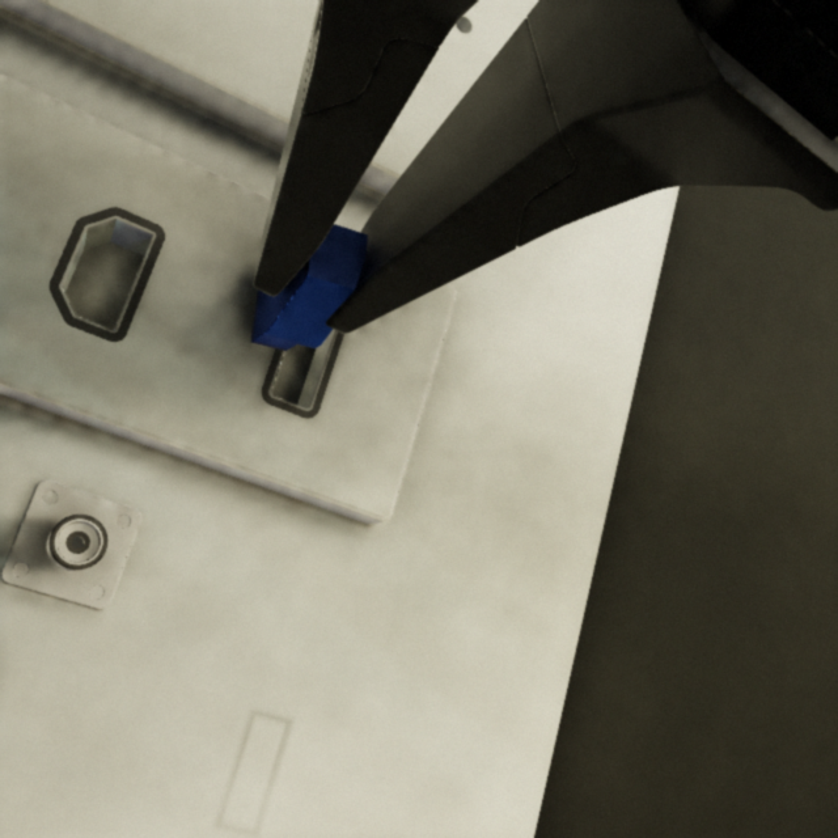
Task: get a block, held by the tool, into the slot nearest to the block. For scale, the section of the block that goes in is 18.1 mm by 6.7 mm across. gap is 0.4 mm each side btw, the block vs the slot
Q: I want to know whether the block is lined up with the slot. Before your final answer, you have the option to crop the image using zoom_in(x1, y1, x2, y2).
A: zoom_in(40, 80, 390, 430)
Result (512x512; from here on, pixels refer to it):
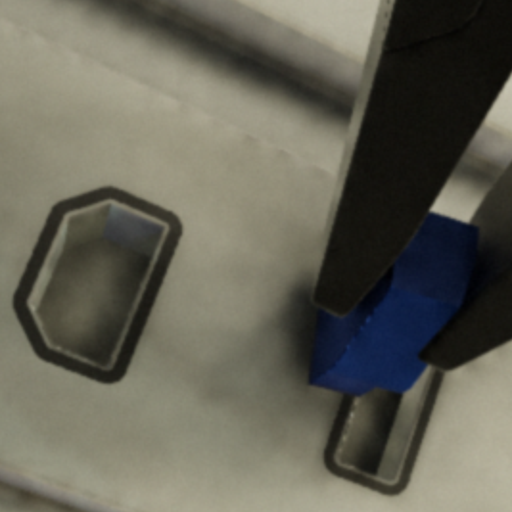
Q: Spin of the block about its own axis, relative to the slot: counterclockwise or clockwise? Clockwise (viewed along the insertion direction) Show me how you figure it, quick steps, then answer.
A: Across its leading end, its midline runs from (317,313) to (368,327)
Matched to the slot, that would run from (318,308) to (367,332)
So it's rolled about 11° counterclockwise
Answer: Counterclockwise
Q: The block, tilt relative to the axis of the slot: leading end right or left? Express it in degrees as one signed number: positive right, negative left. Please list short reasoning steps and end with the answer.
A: Leading end at (343,320)
20 mm back along its center line: (413,271)
If it were straight, that would be at (390,268)
The difference has a component of 23.9 px right
At about 8.96 px/mm, that's 23.9 / 8.96 = 2.7 mm
Its tail end leans asin(2.7 / 20) = 8° that way, so its leading end points left
Answer: -8
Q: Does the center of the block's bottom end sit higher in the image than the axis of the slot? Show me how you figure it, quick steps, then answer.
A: Leading end at (343,320), slot at (389,399)
Gap along the axis ≈ 3.0 mm
Pushed straight in, it lands at (336,326)
Its miss has a component of 67.0 px toward the top of the picture
Scale that way ≈ 7.81 px/mm
Offset = 67.0 / 7.81 = 8.6 mm
Answer: Yes
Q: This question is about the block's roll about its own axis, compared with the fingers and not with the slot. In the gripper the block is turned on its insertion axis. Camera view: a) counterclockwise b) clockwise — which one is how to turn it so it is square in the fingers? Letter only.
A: b
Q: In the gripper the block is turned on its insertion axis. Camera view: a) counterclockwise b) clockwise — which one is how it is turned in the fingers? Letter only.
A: a
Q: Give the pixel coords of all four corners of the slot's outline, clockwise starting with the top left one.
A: (385,318), (440,342), (393,482), (336,460)
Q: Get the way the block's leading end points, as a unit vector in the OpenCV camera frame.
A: [-0.52, 0.15, 0.84]
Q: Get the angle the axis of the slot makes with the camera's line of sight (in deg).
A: 21 degrees
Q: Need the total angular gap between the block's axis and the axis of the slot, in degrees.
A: 8 degrees
